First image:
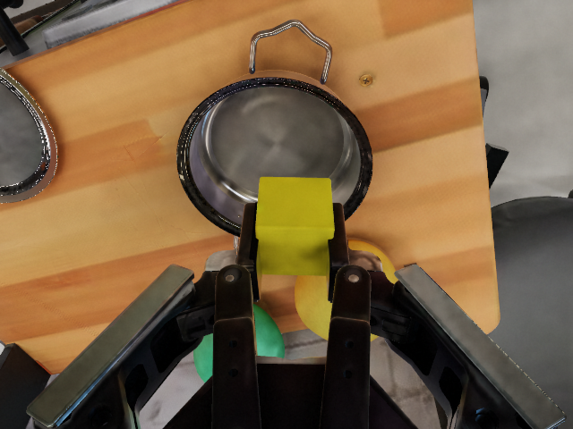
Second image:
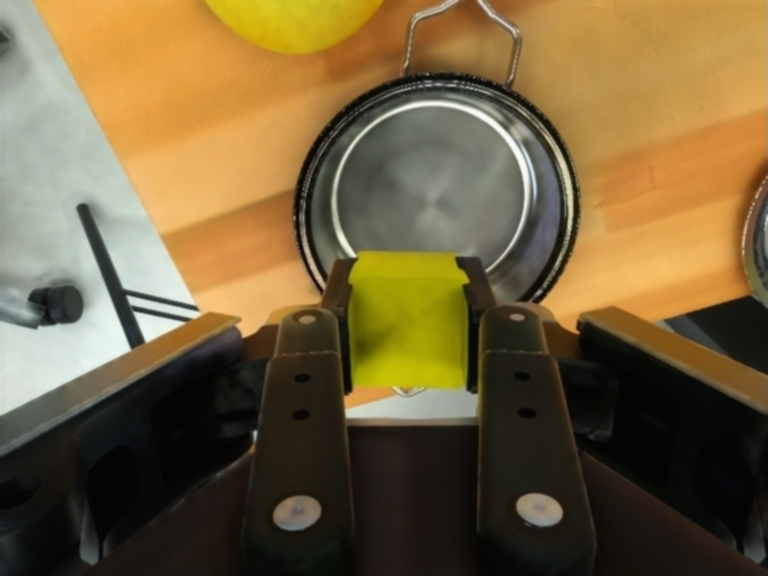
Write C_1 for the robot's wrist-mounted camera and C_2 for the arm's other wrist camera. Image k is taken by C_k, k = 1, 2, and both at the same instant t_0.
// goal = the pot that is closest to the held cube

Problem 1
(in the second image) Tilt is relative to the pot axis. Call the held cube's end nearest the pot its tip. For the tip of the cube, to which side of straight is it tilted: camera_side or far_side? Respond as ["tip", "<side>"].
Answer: ["tip", "far_side"]

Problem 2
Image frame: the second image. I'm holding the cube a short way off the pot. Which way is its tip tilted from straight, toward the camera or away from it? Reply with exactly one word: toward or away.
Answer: away

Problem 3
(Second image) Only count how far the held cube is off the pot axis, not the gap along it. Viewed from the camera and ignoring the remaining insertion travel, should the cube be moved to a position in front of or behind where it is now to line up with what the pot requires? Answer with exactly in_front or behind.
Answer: in_front

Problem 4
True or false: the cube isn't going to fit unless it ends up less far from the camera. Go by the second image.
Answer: True

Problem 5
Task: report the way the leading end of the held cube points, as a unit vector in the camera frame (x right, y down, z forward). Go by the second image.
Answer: [0.03, -0.28, 0.96]

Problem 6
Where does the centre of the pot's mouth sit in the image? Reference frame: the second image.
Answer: [436, 225]

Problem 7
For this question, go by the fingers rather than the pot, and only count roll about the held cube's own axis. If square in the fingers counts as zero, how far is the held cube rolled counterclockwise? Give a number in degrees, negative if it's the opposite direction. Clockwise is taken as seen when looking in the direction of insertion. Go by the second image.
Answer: -2

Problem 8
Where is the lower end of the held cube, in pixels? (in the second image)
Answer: [406, 299]

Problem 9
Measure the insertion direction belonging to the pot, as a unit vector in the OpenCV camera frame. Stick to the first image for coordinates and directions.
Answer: [0.04, -0.62, 0.78]

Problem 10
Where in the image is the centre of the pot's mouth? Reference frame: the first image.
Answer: [274, 171]

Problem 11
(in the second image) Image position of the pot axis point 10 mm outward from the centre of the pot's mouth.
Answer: [438, 234]

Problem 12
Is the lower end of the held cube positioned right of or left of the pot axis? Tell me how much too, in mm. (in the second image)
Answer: left, 12.8 mm

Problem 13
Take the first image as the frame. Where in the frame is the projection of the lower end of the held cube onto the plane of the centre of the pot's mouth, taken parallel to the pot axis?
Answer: [296, 154]

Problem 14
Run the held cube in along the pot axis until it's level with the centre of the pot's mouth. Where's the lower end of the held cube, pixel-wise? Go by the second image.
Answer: [403, 253]

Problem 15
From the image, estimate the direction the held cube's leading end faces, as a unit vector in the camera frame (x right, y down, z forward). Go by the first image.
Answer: [0.02, -0.72, 0.70]

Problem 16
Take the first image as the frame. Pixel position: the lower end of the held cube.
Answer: [294, 201]

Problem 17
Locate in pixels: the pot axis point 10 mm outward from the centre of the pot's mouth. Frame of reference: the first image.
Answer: [272, 182]

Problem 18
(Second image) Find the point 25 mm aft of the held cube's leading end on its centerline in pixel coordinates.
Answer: [407, 329]
